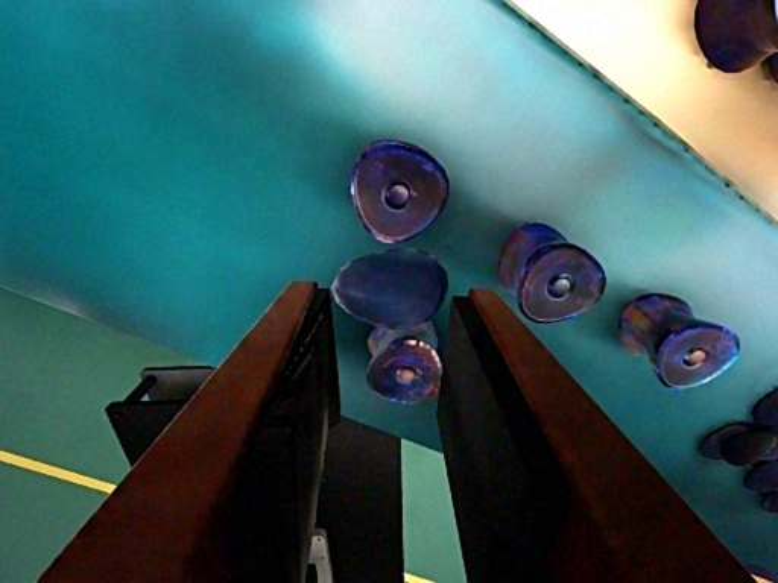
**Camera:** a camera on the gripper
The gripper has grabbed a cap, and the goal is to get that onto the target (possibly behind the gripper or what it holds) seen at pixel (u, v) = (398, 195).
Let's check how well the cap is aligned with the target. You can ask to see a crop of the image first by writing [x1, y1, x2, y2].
[250, 40, 590, 380]
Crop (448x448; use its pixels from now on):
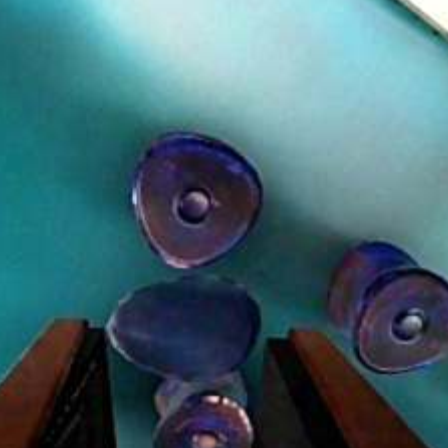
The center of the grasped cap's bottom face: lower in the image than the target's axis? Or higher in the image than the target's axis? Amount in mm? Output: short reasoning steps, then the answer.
Leading end at (187,329), target at (194,205)
Gap along the axis ≈ 28.8 mm
Pushed straight on, it lands at (185,266)
Its miss has a component of 60.7 px toward the bottom of the picture
Scale that way ≈ 5.4 px/mm
Offset = 60.7 / 5.4 = 11.2 mm
=> lower, 11.2 mm
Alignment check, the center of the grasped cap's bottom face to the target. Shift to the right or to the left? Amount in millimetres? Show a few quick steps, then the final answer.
Leading end at (187,329), target at (194,205)
Gap along the axis ≈ 28.8 mm
Pushed straight on, it lands at (185,266)
Its miss has a component of 8.8 px to the left
Scale that way ≈ 5.47 px/mm
Offset = 8.8 / 5.47 = 1.6 mm
=> right, 1.6 mm
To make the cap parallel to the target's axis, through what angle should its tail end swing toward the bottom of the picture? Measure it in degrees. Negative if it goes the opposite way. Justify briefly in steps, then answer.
Leading end at (187,329)
10 mm back along its center line: (187,390)
If it were straight, that would be at (188,365)
The difference has a component of 27.2 px toward the bottom of the picture
At about 7.38 px/mm, that's 27.2 / 7.38 = 3.7 mm
Its tail end leans asin(3.7 / 10) = 22° that way, so its leading end points toward the top of the picture
=> -22
